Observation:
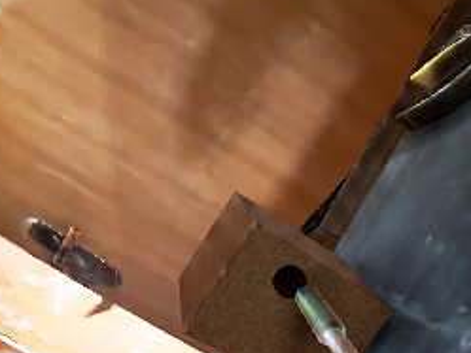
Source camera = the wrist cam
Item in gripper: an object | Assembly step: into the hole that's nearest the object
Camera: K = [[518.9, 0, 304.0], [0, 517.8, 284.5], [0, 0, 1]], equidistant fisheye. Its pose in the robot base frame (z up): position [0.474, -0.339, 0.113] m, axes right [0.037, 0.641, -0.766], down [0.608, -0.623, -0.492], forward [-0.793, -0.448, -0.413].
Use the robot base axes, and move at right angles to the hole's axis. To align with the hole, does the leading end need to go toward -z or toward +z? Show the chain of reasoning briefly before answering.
Move to the right ≈ -6.0 mm, along [-0.20, 0.58, -0.79]
Move toward the bottom of the picture ≈ -6.0 mm, along [0.27, -0.75, -0.61]
z: -6.0 × -0.79 + -6.0 × -0.61 = 8.4 mm
=> +z
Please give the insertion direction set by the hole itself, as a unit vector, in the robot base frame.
[-0.94, -0.33, 0.00]
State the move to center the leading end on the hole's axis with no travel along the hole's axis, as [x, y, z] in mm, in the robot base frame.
[-0.4, 1.0, 8.4]
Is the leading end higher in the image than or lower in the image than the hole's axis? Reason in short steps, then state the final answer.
Leading end at [307, 296], hole at [290, 282]
Gap along the axis ≈ 0.5 mm
Pushed straight in, it lands at [306, 296]
Its miss has a component of 15.8 px toward the bottom of the picture
Scale that way ≈ 2.64 px/mm
Offset = 15.8 / 2.64 = 6.0 mm
=> lower
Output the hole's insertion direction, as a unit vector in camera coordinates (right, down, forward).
[-0.25, -0.36, 0.90]
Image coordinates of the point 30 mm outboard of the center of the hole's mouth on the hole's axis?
[313, 318]
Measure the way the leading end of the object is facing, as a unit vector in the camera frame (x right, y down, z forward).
[-0.23, -0.33, 0.92]
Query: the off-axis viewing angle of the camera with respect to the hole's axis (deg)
25
